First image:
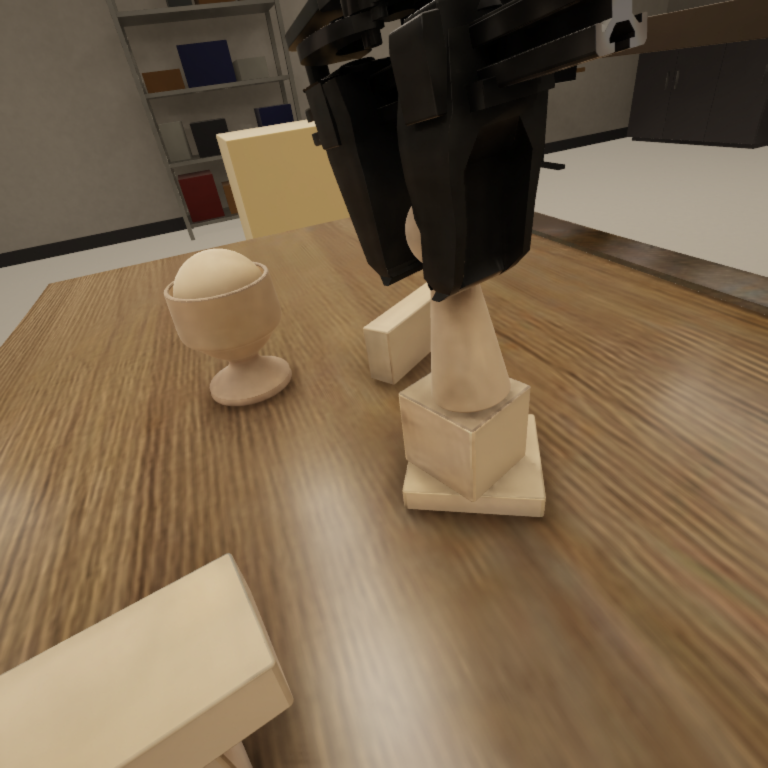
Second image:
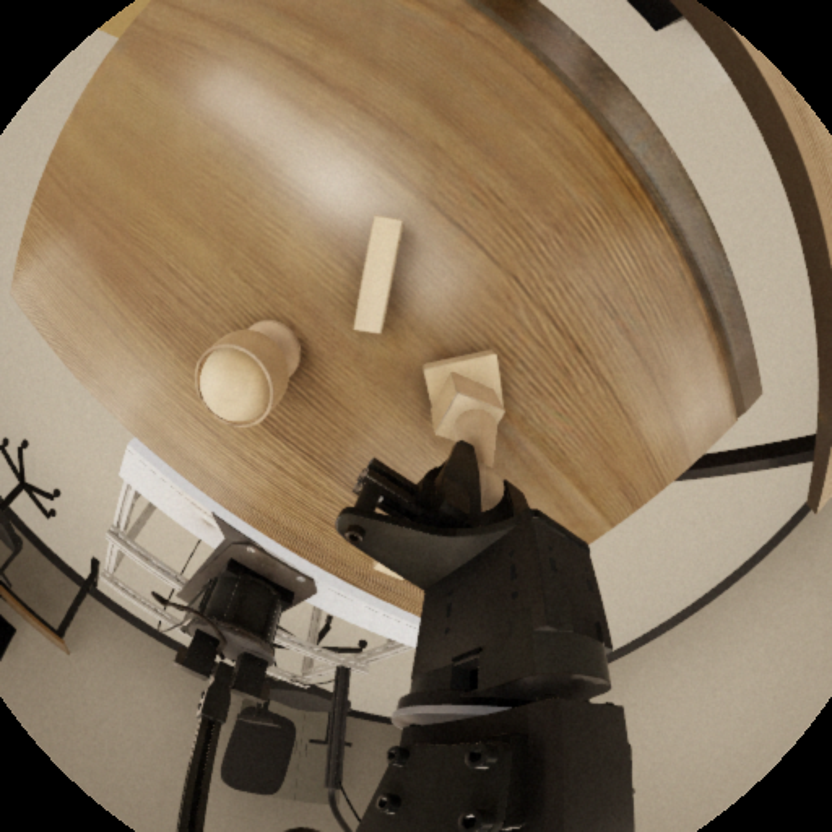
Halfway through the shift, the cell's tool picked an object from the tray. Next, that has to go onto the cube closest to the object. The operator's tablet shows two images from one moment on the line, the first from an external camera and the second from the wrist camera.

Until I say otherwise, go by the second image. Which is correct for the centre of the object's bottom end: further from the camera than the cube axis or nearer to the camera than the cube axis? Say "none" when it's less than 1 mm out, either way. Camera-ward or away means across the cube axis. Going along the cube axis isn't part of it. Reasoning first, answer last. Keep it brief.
The second image: leading end at (475, 427), cube at (469, 423)
The first image: leading end at (470, 389), cube at (463, 389)
Let g be the gap along the axis, d the offset away from the second image's camera, and s the offset to the right in the second image
s ≈ 2.1 mm
In the second image it looks 3.3 mm out along the axis: 0.53 g + 0.85 d - 0.01 s = 3.3
In the first image it looks -0.1 mm out along the axis: 0.82 g - 0.58 d + 0.03 s = -0.1
Solving: g = 1.8 mm, d = 2.8 mm
Final answer: Further
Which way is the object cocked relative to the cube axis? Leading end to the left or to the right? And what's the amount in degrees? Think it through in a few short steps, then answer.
Leading end at (475, 427)
50 mm back along its center line: (480, 487)
If it were straight, that would be at (493, 486)
The difference has a component of 12.4 px to the left
At about 2.28 px/mm, that's 12.4 / 2.28 = 5.4 mm
Its rear end leans asin(5.4 / 50) = 6° that way, so its leading end points to the right
Final answer: 6 degrees right
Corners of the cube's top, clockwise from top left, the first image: (396, 393), (455, 355), (532, 385), (472, 432)
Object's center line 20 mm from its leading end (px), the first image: (461, 332)
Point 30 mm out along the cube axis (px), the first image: (460, 302)
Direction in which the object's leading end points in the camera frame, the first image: [0.23, 0.82, 0.52]
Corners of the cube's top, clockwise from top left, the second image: (457, 391), (506, 411), (480, 452), (433, 434)
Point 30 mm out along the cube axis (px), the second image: (479, 454)
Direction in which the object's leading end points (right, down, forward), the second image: [0.09, -0.50, 0.86]
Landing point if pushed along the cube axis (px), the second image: (474, 426)
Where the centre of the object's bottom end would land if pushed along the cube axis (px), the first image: (470, 394)
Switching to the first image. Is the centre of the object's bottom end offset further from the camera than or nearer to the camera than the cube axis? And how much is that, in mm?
2.7 mm nearer
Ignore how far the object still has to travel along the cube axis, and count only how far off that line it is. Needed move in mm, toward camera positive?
-2.7 mm
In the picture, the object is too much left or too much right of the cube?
Too much right
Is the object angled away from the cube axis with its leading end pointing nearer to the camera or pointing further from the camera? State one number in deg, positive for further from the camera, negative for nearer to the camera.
-1
